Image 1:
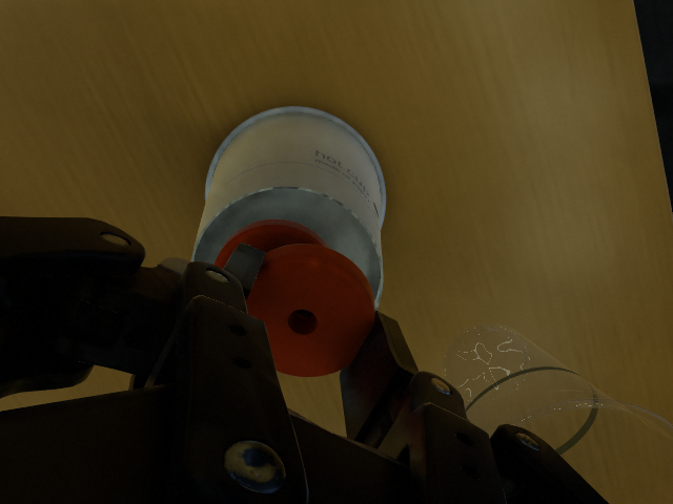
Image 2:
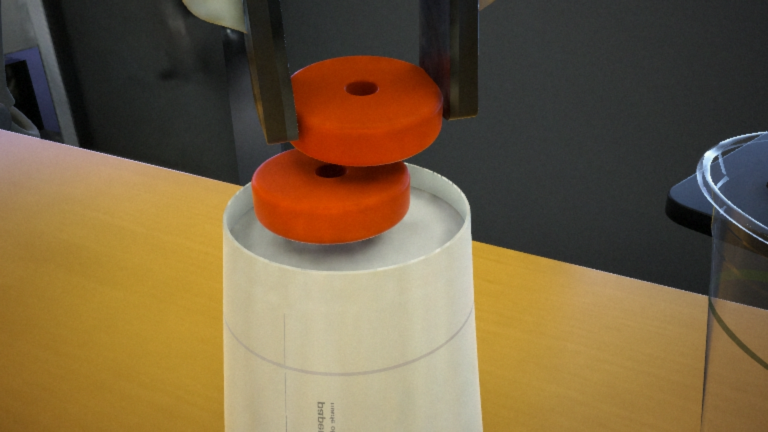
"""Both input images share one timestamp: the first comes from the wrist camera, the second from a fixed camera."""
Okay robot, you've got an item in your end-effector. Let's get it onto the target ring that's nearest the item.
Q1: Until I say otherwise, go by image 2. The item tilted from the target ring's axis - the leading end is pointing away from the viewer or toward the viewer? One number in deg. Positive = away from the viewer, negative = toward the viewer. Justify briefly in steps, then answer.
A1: Leading end at (362,125)
10 mm back along its center line: (361,87)
If it were straight, that would be at (361,84)
The difference has a component of 2.2 px toward the viewer
At about 1.29 px/mm, that's 2.2 / 1.29 = 1.7 mm
Its rear end leans asin(1.7 / 10) = 10° that way, so its leading end points away from the viewer
So: 10
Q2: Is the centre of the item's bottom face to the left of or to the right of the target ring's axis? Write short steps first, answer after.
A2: Leading end at (362,125), target ring at (331,170)
Gap along the axis ≈ 9.0 mm
Pushed straight on, it lands at (363,160)
Its miss has a component of 32.2 px to the right
Scale that way ≈ 4.17 px/mm
Offset = 32.2 / 4.17 = 7.7 mm
So: Right
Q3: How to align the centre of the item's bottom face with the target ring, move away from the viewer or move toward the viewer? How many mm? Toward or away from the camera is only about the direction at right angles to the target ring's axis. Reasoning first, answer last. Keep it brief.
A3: Image 2: leading end at (362,125), target ring at (331,170)
Image 1: leading end at (306,302), target ring at (274,288)
Let g be the gap along the axis, d the offset away from image 2's camera, and s the offset to the right in image 2
s ≈ 7.7 mm
In image 2 it looks 10.3 mm out along the axis: 0.91 g + 0.41 d - 0.01 s = 10.3
In image 1 it looks 2.5 mm out along the axis: 0.38 g - 0.81 d + 0.44 s = 2.5
Solving: g = 9.0 mm, d = 5.3 mm
So: 5.3 mm toward
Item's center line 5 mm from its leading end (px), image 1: (304,312)
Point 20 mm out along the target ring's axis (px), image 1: (270,317)
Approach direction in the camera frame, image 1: [-0.04, -0.31, 0.95]
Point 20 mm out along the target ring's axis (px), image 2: (327,87)
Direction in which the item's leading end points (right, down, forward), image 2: [0.00, 0.79, 0.62]
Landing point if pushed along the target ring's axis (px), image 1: (307,290)
